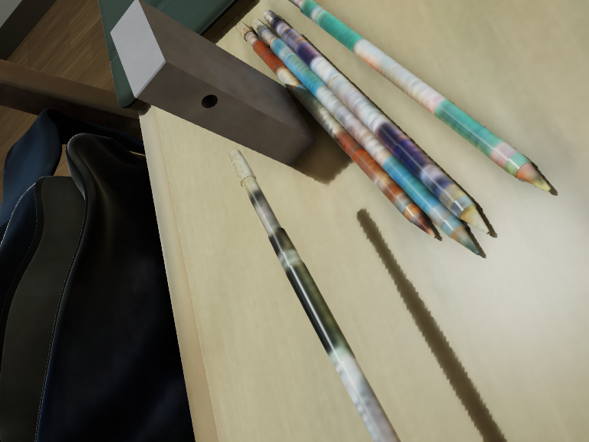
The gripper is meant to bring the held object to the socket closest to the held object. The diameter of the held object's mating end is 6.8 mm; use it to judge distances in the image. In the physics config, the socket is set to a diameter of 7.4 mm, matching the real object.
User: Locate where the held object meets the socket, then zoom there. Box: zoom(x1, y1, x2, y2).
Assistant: zoom(160, 70, 300, 210)
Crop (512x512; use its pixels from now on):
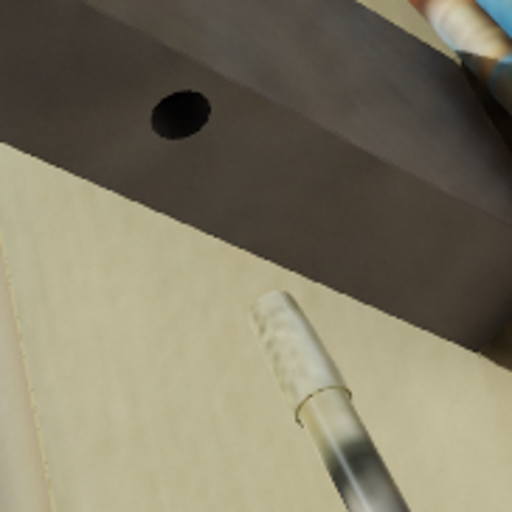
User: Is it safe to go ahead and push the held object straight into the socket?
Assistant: Not yet. Tilt the held object's back end 2.1° to the left and 3.2° toward the viewer, pivoting on its leading end. Shift the held object 2.1 mm toward the viewer. Then push it straight in.
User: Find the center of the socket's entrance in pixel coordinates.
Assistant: (180, 115)
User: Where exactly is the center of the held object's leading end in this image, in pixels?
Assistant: (269, 305)
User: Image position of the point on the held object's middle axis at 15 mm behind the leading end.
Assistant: (322, 404)
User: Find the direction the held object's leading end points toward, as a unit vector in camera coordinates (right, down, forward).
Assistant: [-0.43, -0.77, 0.47]
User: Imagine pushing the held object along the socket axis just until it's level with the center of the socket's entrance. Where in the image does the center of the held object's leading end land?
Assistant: (184, 128)
